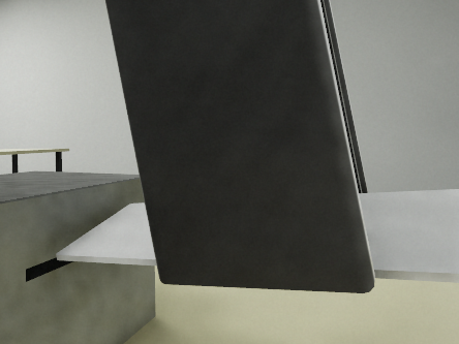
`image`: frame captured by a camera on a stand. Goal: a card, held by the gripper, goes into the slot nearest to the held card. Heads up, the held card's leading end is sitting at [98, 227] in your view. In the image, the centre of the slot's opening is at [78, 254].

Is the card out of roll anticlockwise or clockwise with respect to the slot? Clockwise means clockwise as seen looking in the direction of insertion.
anticlockwise
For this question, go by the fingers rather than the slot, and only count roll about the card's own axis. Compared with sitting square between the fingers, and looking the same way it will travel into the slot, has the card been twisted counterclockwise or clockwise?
counterclockwise
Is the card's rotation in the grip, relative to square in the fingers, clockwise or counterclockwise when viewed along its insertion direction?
Counterclockwise
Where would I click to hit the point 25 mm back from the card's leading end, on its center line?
[208, 227]
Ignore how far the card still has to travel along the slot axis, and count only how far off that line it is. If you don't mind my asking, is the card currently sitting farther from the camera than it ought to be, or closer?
farther
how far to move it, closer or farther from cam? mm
closer, 2 mm
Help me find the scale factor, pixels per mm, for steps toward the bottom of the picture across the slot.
4.6
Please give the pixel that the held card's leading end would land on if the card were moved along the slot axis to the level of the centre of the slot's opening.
[88, 226]
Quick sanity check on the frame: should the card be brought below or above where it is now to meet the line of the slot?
Below
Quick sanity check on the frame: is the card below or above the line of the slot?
Above
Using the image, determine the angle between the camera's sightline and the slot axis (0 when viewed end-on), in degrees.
57
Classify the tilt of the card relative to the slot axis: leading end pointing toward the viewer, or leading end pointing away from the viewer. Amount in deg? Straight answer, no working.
2° away
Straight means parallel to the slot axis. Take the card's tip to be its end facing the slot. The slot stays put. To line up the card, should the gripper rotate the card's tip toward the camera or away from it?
Rotate the tip 2° toward the camera.
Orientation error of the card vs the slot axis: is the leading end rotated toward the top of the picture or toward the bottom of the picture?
down
